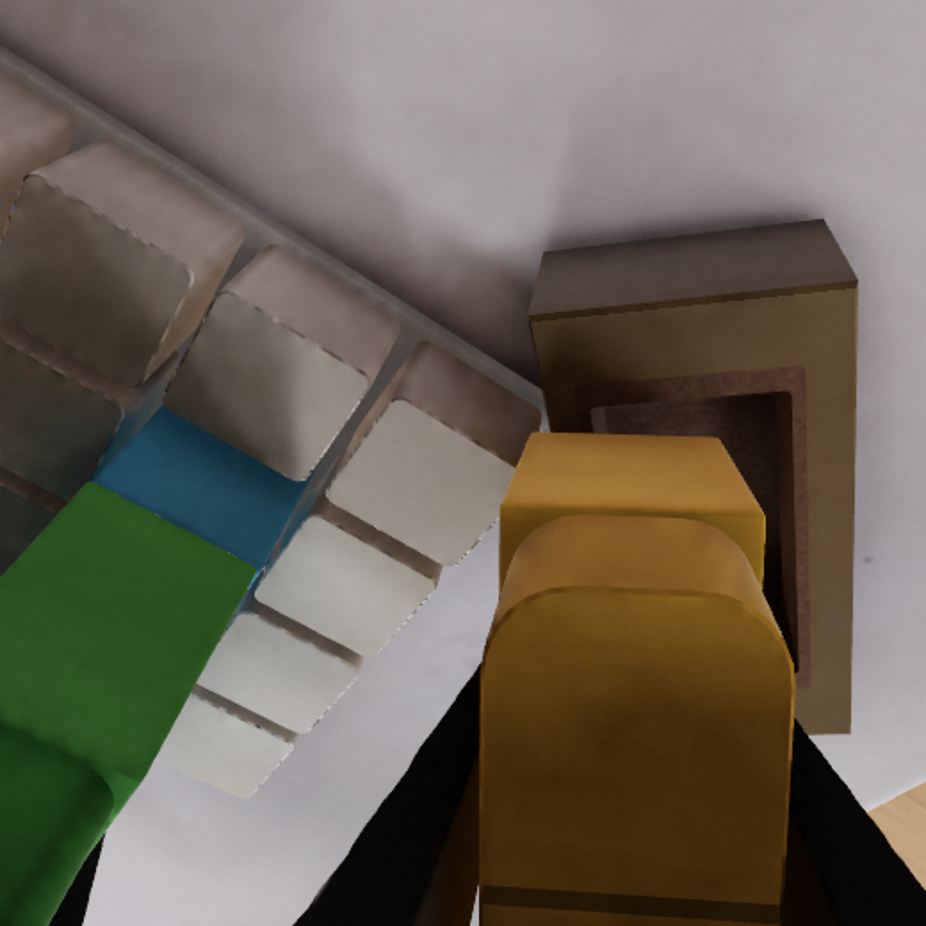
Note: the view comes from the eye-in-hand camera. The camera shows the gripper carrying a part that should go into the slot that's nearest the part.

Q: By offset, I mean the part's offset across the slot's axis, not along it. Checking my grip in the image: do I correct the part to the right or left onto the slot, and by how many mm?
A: Right, 14.3 mm
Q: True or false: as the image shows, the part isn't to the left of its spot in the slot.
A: False
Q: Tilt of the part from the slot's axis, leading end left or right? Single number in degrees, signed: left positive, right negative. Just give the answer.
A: 3
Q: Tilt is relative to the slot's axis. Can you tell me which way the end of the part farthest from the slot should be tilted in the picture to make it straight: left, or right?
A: Left
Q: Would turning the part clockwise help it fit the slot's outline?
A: No.
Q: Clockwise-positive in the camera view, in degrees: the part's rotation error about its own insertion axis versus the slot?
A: 8°
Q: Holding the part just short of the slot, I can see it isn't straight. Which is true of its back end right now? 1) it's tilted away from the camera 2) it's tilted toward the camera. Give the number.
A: 2
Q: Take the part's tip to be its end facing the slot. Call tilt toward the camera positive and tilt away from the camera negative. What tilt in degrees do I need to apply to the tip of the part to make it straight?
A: +22°
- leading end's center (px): [619, 623]
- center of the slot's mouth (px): [703, 551]
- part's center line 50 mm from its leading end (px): [629, 847]
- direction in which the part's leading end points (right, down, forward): [0.06, -0.13, 0.99]
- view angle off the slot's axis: 43 degrees
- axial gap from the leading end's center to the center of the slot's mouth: 0.0169 m
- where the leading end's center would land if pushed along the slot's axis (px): [621, 550]
